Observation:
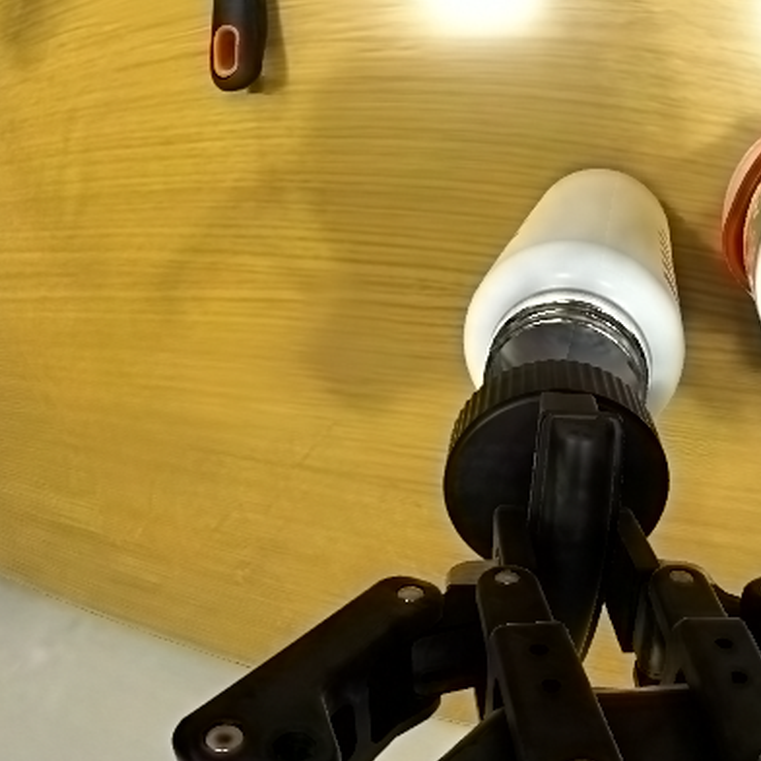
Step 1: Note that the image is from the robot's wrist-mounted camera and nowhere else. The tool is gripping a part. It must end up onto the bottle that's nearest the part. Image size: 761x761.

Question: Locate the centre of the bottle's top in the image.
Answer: (562, 394)
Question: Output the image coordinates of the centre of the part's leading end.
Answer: (553, 454)
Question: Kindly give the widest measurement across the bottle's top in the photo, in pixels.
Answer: 165
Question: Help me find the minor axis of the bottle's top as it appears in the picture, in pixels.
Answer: 143
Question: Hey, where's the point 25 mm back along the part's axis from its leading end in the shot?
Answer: (557, 499)
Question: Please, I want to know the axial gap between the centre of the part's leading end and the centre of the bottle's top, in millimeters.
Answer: 28.7
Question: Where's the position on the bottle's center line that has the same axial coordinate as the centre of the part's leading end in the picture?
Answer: (550, 436)
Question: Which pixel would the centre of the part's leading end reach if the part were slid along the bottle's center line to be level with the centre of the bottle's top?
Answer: (564, 411)
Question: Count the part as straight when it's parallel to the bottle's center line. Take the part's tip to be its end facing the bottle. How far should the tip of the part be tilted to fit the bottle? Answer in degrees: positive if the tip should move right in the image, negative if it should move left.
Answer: +10°
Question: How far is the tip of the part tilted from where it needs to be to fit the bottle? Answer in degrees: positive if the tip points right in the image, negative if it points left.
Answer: -10°
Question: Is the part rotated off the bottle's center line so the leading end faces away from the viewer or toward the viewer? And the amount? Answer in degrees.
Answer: 4° away
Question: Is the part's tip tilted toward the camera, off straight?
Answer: No.
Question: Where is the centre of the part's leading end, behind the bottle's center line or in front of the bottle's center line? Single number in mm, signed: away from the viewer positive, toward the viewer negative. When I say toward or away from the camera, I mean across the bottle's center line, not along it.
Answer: 6.4
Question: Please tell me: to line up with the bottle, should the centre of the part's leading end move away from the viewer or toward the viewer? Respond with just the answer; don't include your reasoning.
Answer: Toward
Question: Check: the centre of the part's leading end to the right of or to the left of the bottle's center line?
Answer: Right
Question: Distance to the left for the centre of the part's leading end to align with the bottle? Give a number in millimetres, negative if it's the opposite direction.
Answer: 2.5
